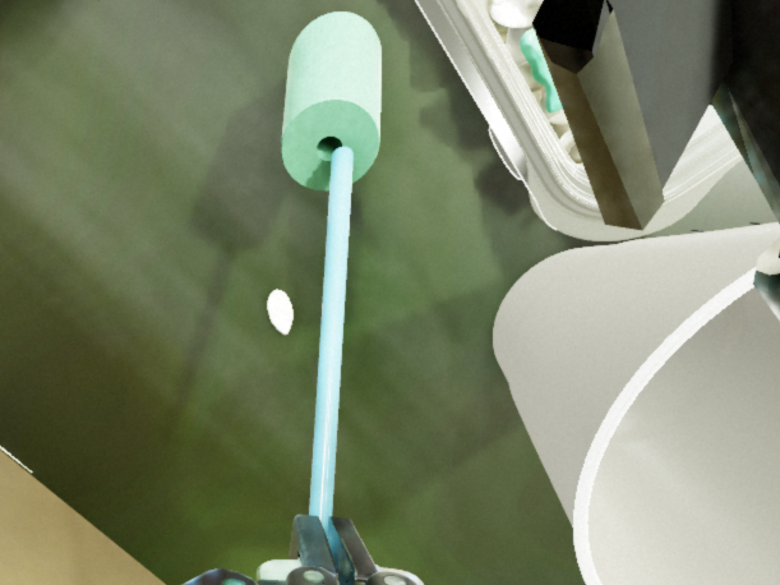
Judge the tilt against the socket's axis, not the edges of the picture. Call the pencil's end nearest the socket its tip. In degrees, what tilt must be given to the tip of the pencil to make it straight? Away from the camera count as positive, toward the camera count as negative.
+12°

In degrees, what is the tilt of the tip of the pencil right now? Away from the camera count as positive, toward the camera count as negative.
-12°

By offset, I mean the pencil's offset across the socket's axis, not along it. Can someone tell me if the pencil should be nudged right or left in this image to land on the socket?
It should be nudged left.

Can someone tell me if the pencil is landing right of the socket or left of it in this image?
It's landing right of it.
